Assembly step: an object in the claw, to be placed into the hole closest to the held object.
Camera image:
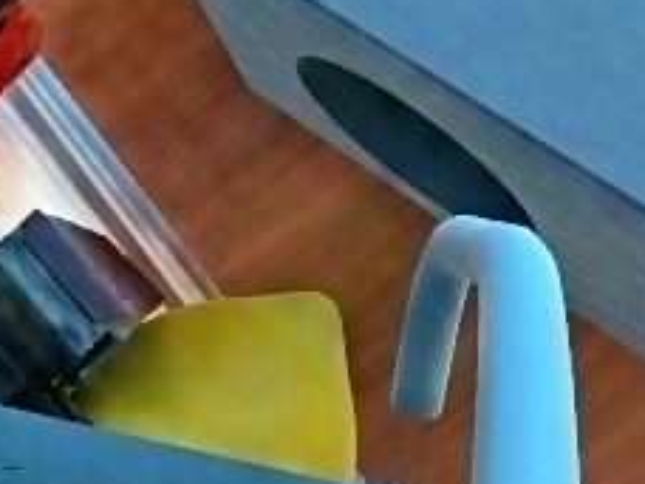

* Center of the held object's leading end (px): [329, 298]
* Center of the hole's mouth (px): [412, 151]
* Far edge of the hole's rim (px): [395, 175]
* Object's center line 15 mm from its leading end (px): [259, 388]
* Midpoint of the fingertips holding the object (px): [181, 471]
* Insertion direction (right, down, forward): [0.63, -0.75, 0.22]
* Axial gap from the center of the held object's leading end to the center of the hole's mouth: 22.0 mm
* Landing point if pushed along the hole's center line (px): [425, 170]
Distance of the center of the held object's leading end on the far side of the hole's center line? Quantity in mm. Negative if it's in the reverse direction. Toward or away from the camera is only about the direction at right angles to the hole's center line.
+4.8
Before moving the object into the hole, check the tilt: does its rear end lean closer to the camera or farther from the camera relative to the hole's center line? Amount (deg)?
0 deg
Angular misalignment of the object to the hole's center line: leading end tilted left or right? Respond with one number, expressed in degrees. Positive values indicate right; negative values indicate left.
+1
